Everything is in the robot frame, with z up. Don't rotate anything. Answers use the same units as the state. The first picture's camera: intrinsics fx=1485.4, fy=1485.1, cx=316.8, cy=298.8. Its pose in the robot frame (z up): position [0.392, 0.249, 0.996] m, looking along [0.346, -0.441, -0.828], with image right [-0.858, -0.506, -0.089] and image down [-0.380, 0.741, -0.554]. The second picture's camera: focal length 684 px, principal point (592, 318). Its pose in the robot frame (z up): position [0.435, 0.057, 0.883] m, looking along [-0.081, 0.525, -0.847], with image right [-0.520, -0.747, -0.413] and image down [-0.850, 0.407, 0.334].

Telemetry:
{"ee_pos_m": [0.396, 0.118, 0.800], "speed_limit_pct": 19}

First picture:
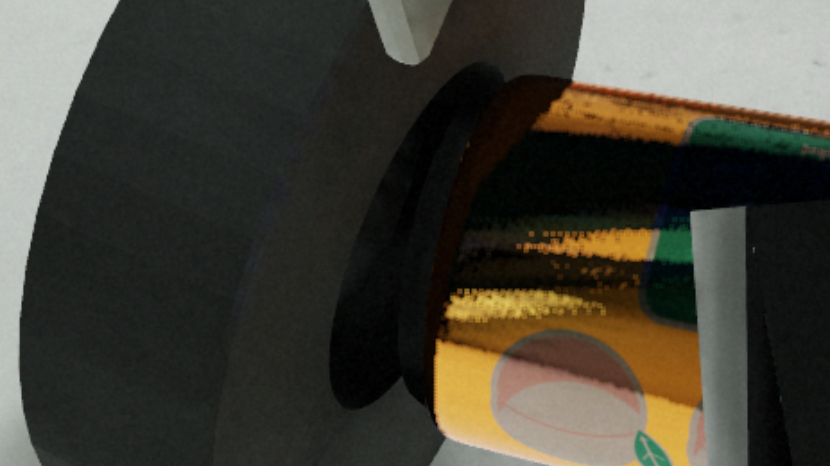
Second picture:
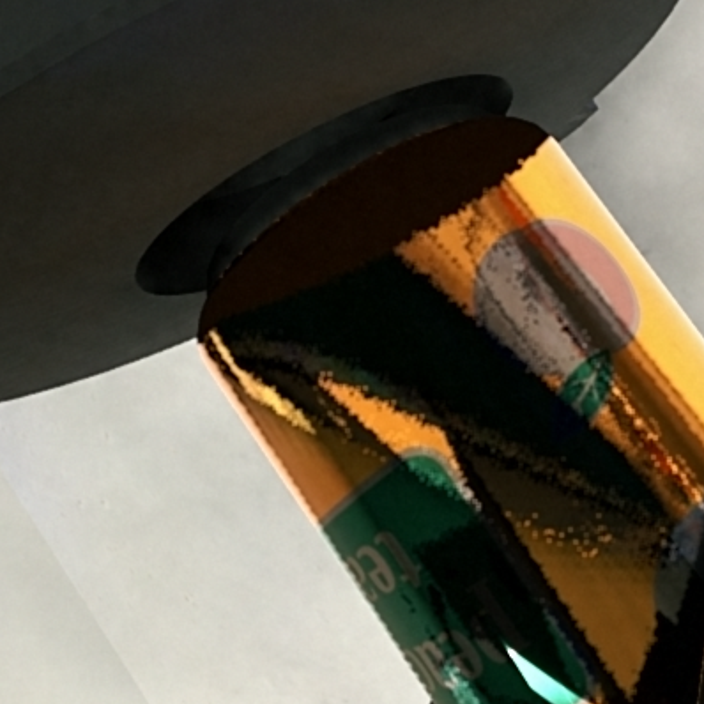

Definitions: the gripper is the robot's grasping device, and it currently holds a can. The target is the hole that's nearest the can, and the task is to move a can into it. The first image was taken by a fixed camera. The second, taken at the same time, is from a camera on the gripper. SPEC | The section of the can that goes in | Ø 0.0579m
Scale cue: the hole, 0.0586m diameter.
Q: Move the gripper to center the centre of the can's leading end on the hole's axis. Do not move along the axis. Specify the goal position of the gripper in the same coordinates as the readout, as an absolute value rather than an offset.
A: [0.396, 0.119, 0.801]
